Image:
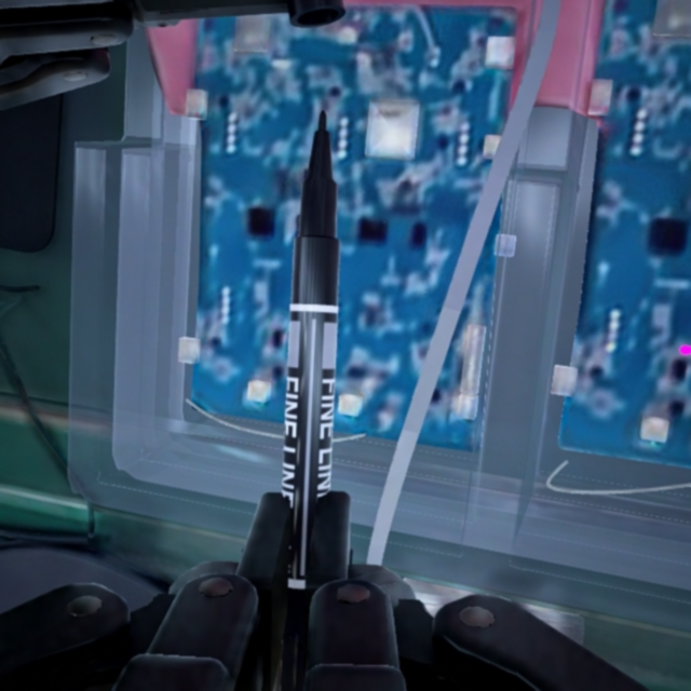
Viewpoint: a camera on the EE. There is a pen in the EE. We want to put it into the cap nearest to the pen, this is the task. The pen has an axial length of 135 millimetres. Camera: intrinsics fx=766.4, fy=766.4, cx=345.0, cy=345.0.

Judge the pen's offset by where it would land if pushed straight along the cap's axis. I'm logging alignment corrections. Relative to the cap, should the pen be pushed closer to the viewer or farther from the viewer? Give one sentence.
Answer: It should be pushed closer to the viewer.
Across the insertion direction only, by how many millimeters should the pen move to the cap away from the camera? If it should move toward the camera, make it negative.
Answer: -8.7 mm
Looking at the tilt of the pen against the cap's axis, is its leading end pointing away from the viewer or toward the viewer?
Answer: Away
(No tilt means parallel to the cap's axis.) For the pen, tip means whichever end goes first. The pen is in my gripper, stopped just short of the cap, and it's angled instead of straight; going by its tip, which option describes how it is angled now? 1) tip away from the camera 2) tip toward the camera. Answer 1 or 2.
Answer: 1
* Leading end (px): [323, 110]
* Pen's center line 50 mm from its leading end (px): [311, 354]
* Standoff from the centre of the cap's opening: 15.7 mm
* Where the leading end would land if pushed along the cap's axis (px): [310, 33]
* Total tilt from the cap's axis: 13°
